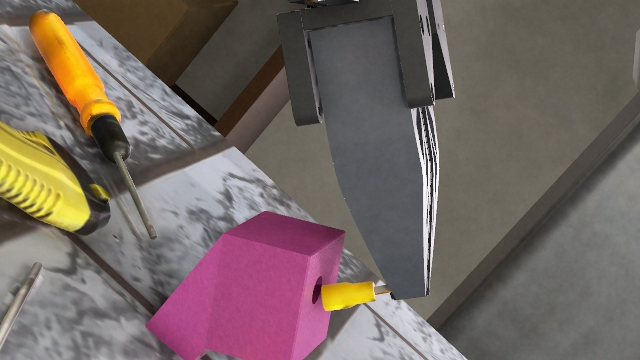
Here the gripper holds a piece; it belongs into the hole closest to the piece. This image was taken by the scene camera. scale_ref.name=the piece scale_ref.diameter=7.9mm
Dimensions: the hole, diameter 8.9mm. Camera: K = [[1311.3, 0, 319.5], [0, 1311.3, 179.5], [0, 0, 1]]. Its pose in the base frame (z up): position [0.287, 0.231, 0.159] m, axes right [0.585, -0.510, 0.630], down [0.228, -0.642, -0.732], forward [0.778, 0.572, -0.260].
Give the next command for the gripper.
Swing the piece's back end 23° down in the image and 3° toward the camera, pivoting on its leading end. Move the piece 1.9 mm up in the image. Then push it straight in.

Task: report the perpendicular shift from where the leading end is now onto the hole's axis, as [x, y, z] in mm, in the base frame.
[0.0, 1.0, 1.6]

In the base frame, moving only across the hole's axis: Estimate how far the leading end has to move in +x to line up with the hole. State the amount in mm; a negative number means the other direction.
0.0

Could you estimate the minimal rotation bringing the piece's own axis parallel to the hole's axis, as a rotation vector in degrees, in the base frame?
[21, 6, -7]

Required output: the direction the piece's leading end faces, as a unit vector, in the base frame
[-0.40, 0.49, -0.77]
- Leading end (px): (323, 298)
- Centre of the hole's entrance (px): (317, 290)
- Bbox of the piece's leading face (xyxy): [320, 285, 326, 311]
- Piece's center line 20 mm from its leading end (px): (388, 289)
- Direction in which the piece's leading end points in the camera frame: [-0.97, 0.16, 0.17]
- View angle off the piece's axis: 80°
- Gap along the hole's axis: 2.7 mm
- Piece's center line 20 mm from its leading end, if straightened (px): (386, 315)
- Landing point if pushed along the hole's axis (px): (315, 296)
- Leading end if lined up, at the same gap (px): (325, 292)
